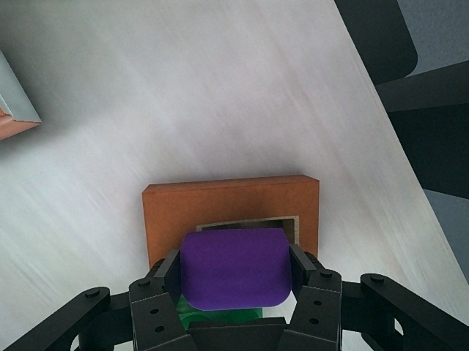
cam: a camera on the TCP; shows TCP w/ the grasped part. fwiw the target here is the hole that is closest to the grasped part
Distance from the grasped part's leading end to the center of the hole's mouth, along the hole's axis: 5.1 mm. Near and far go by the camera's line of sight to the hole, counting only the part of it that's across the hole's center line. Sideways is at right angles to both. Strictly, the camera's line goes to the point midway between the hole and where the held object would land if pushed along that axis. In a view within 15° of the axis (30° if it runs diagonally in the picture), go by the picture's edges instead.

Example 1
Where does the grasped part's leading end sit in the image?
[235, 250]
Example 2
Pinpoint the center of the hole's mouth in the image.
[250, 244]
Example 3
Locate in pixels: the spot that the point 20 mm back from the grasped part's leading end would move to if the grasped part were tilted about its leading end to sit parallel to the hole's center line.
[241, 265]
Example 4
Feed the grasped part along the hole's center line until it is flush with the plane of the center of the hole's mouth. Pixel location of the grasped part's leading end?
[234, 246]
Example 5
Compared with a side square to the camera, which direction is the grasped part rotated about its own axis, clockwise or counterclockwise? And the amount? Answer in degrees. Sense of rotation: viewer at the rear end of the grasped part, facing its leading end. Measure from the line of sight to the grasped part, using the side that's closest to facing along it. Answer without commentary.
0 degrees
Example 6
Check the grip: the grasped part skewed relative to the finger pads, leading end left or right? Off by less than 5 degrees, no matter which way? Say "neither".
neither
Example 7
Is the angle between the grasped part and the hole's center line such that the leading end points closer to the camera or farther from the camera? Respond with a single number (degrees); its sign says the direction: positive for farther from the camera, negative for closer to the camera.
-1
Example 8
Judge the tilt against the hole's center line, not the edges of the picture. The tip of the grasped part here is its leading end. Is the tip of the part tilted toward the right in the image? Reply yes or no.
yes
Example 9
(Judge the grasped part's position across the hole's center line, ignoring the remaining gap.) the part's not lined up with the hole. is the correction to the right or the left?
to the right
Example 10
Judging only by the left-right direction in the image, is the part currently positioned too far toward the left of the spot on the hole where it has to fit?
Yes
